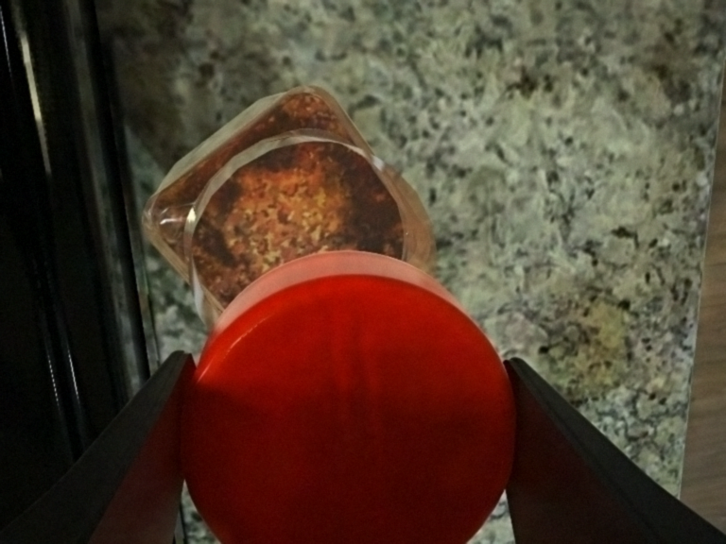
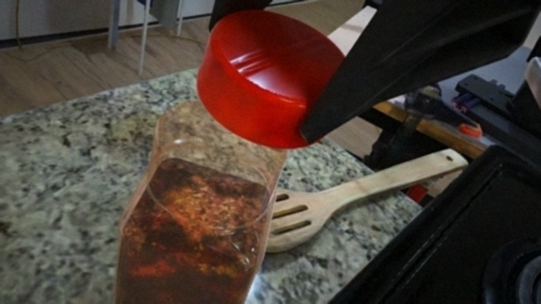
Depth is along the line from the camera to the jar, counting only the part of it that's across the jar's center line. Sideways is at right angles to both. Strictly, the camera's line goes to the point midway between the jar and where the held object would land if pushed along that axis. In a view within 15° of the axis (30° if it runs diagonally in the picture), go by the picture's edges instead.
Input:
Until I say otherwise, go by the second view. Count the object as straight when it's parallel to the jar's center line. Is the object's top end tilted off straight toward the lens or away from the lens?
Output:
Toward the lens, 7 degrees.
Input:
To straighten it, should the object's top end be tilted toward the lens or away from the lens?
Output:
Away from the lens, 7 degrees.
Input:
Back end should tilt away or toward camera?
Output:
away
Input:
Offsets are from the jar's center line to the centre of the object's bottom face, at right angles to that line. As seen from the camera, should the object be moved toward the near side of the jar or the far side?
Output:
near
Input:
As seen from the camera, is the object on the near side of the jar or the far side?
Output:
far
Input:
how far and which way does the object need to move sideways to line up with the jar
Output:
11.6 mm left
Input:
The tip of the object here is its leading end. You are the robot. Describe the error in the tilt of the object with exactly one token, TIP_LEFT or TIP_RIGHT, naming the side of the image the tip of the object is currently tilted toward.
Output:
TIP_LEFT
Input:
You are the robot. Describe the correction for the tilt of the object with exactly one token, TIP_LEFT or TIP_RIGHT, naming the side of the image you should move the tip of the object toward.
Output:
TIP_RIGHT
